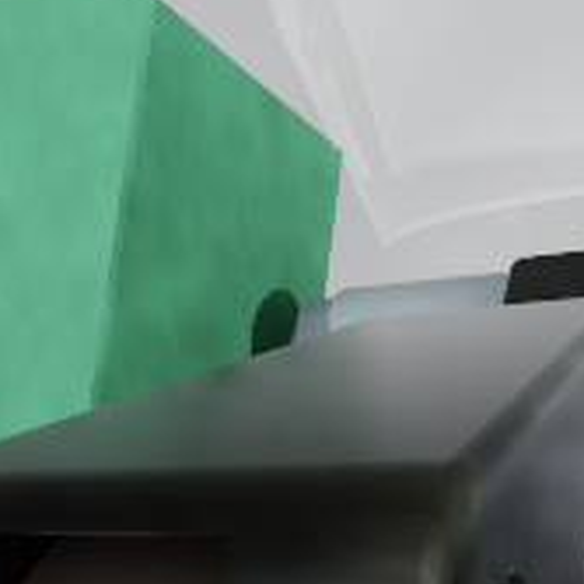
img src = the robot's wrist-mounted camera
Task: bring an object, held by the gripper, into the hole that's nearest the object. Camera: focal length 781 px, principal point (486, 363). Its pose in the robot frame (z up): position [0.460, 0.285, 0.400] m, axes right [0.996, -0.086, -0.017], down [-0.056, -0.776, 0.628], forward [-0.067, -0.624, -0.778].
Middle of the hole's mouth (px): (278, 340)
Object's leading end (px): (292, 339)
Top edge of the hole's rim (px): (283, 288)
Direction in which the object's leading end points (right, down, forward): [-0.95, 0.07, 0.29]
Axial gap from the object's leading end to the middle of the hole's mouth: 4 mm
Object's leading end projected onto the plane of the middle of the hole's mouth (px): (272, 338)
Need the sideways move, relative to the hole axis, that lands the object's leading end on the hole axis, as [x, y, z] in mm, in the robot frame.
[0.4, -1.9, -1.5]
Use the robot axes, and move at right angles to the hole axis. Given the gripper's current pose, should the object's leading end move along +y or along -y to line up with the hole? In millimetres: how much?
2 mm -y
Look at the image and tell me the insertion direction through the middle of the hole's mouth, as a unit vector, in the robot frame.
[-0.97, 0.00, -0.24]
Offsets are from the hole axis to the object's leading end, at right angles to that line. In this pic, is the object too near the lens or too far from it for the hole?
Too near
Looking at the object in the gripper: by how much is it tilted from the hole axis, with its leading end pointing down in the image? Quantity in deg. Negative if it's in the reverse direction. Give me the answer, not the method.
9.2
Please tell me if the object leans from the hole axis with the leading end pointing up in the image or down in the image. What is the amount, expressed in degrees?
9.2° down
